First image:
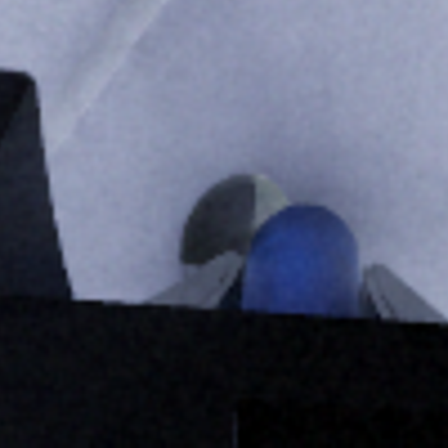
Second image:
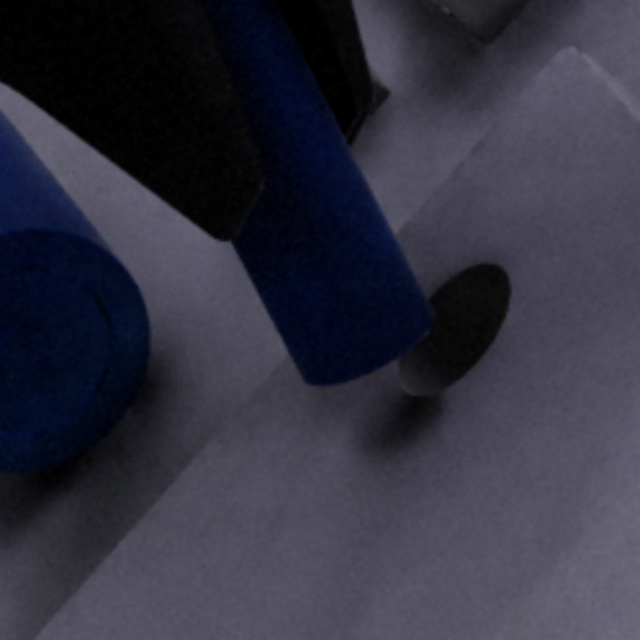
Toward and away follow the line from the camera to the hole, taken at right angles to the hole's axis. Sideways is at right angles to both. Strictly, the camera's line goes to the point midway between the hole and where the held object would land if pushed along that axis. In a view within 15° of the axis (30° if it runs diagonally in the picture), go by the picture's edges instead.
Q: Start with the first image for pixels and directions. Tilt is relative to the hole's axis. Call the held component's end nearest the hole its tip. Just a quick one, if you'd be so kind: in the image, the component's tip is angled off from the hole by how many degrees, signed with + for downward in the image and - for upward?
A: -16°
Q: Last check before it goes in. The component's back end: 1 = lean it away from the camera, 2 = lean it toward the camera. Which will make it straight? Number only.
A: 1
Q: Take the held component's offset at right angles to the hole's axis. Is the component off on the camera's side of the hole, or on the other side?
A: the other side
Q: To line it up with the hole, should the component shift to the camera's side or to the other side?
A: the camera's side
